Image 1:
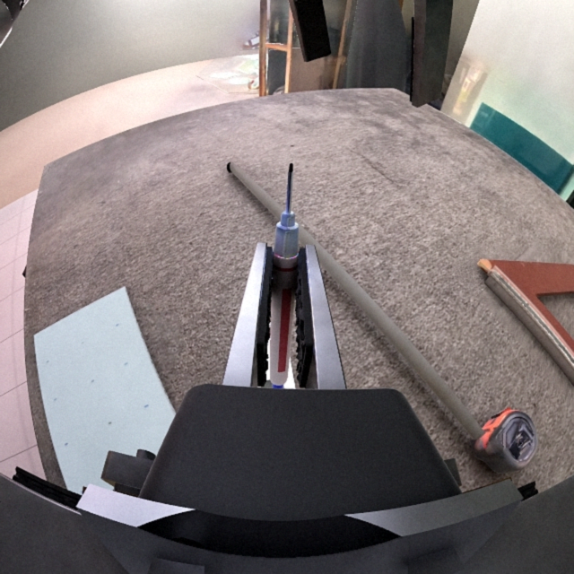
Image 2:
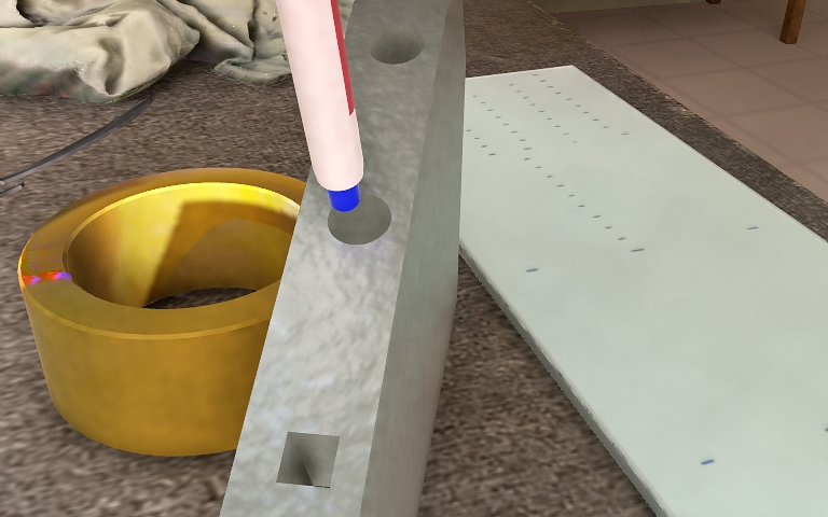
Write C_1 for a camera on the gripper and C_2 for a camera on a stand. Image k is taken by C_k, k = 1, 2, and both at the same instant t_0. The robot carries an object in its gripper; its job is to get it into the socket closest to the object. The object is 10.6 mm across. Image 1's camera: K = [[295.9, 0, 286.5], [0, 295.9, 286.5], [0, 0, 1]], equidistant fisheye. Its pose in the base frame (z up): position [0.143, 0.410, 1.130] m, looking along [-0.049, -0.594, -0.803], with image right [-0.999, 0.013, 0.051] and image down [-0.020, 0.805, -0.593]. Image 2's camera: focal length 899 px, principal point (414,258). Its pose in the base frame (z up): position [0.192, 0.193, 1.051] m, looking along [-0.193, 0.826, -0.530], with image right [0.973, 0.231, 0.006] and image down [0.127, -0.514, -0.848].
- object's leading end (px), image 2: (345,202)
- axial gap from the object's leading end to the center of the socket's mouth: 2.8 mm
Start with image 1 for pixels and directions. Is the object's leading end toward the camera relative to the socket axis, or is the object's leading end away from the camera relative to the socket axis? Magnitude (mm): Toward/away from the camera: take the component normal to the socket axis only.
toward, 1.8 mm
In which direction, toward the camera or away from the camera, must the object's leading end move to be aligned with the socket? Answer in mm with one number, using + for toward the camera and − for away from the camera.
-1.8
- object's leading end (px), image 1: (278,387)
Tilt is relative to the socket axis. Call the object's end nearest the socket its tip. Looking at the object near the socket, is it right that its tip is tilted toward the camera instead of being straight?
No
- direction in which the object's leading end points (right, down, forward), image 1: [-0.05, 0.81, 0.58]
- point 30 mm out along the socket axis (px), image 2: (338,122)
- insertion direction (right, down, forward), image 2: [0.09, 0.58, 0.81]
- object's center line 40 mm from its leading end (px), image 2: (316,51)
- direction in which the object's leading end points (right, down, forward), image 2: [0.08, 0.65, 0.76]
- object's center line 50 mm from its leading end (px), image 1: (281,326)
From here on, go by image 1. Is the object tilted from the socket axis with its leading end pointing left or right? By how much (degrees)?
left, 0.7 degrees
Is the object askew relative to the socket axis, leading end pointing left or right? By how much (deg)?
left, 0.7 degrees
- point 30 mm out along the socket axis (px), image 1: (273,352)
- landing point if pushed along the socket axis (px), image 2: (347,210)
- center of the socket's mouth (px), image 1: (272,387)
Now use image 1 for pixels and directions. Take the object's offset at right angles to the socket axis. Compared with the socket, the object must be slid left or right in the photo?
Left
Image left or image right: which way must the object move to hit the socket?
Image left
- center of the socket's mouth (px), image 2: (359,218)
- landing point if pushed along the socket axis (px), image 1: (277,390)
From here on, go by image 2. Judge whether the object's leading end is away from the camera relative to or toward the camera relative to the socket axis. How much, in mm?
away, 3.1 mm
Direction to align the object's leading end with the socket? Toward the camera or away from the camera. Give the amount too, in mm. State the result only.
toward, 3.1 mm
